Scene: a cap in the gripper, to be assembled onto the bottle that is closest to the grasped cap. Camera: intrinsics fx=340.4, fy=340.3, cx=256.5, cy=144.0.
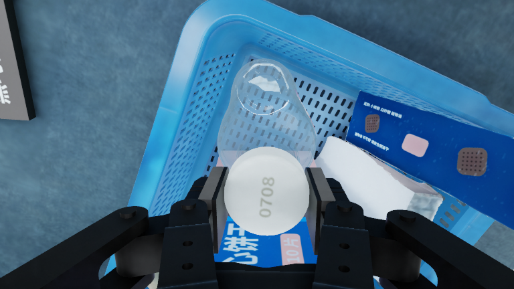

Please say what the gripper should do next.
Swing the cap's rear end 10° away from the viewer, pivoting on its leading end. Move the cap 3 mm away from the viewer. Then guide it straight on.
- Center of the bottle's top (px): [268, 172]
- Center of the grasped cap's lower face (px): [266, 183]
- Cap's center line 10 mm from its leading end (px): [266, 191]
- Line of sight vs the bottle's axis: 28°
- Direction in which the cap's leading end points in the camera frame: [0.03, -0.24, 0.97]
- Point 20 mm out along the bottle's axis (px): [268, 193]
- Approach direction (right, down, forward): [0.01, -0.40, 0.92]
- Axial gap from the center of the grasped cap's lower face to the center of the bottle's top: 16 mm
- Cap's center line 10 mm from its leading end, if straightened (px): [267, 195]
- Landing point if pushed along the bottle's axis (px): [266, 167]
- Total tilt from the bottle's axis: 10°
